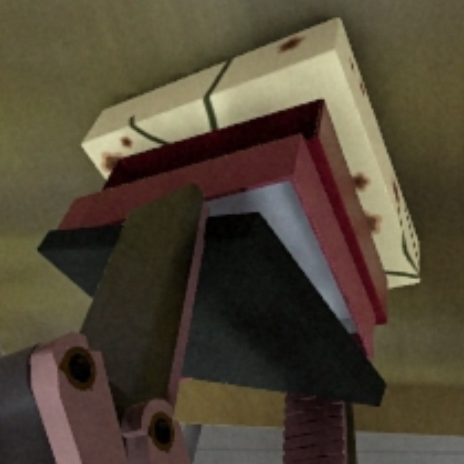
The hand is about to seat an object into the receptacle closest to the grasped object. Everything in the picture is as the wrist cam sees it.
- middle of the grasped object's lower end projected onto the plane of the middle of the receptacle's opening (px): (227, 265)
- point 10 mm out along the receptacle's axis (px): (212, 322)
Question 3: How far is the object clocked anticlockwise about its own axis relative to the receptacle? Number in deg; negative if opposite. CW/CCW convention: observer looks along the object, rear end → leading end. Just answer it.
+5
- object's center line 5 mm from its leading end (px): (210, 320)
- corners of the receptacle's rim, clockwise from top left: (55, 239), (291, 179), (369, 356), (170, 381)
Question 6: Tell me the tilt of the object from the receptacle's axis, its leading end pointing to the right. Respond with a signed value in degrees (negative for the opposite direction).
+10
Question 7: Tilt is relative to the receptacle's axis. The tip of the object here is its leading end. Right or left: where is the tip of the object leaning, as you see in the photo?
right
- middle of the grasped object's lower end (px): (217, 306)
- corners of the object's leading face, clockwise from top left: (48, 229), (260, 209), (388, 383), (192, 360)
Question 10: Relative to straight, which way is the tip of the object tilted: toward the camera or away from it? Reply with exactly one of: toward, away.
toward
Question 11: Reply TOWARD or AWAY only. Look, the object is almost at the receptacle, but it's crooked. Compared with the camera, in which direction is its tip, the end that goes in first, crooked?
TOWARD
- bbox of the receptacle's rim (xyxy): [55, 179, 369, 381]
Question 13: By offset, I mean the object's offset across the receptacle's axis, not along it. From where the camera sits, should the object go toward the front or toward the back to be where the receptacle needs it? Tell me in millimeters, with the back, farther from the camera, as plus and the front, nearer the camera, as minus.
+17 mm
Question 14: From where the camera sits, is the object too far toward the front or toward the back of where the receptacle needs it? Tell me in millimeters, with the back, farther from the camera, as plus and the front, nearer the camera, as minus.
-17 mm
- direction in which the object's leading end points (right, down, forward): [0.38, -0.81, 0.45]
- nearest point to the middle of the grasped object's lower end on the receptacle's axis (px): (207, 339)
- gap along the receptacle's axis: 17 mm
